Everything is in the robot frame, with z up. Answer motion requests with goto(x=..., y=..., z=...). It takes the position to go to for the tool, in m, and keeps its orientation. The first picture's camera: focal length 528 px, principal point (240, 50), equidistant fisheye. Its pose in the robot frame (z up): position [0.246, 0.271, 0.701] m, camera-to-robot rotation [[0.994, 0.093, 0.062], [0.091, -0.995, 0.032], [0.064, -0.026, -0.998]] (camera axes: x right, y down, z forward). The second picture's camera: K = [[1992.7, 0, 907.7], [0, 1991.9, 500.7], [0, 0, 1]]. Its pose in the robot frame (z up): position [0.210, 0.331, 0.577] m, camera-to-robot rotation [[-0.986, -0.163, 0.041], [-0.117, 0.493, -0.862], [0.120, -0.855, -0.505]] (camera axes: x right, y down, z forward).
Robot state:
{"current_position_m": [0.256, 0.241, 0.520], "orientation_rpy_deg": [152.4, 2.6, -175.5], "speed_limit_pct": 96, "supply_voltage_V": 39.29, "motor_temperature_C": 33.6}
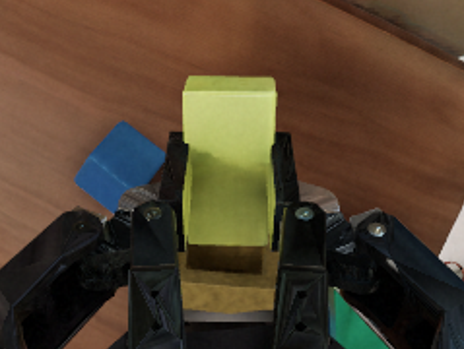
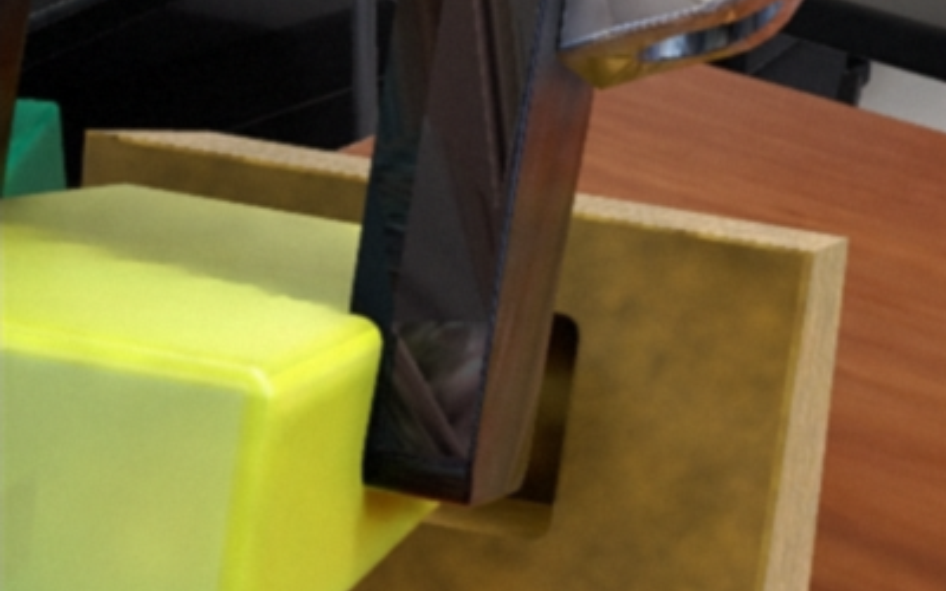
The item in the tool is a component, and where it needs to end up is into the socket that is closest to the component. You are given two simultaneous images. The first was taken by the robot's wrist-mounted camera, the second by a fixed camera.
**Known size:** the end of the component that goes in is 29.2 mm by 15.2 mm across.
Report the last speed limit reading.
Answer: 96%
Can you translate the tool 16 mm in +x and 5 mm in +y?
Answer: goto(x=0.272, y=0.246, z=0.520)
